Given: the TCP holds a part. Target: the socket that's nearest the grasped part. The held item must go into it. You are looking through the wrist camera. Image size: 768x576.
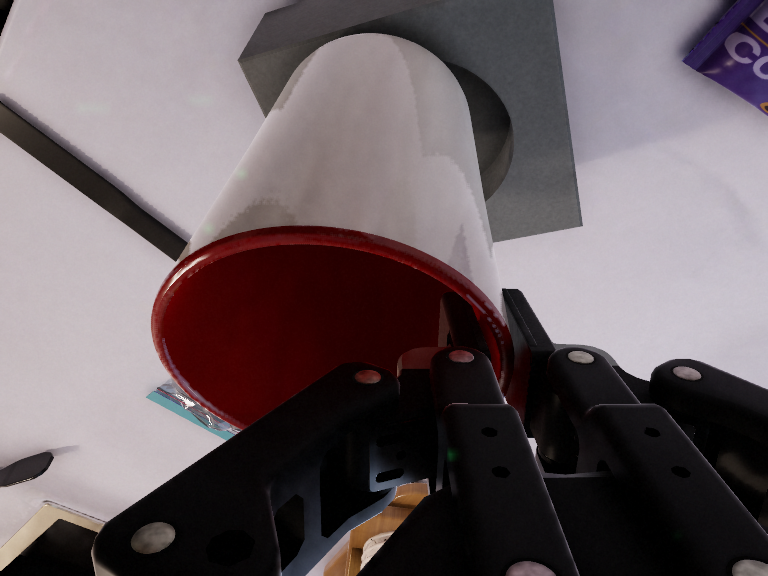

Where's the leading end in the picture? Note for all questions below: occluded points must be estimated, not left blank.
(376, 121)
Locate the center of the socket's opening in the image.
(417, 149)
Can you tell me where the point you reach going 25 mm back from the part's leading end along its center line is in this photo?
(368, 163)
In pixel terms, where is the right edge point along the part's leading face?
(467, 134)
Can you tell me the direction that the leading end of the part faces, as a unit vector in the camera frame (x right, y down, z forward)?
[0.09, -0.73, 0.68]
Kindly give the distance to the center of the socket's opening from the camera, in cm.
24.1 cm
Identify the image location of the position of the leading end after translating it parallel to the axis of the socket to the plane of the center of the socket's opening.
(377, 116)
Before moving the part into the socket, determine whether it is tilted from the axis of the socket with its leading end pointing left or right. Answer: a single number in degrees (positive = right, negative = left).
0
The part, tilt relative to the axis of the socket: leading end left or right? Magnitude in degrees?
0°
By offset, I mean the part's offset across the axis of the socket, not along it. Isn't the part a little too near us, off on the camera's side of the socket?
Yes
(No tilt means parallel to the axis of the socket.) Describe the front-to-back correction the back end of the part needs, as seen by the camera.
Leaning toward the camera
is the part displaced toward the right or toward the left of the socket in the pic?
toward the left
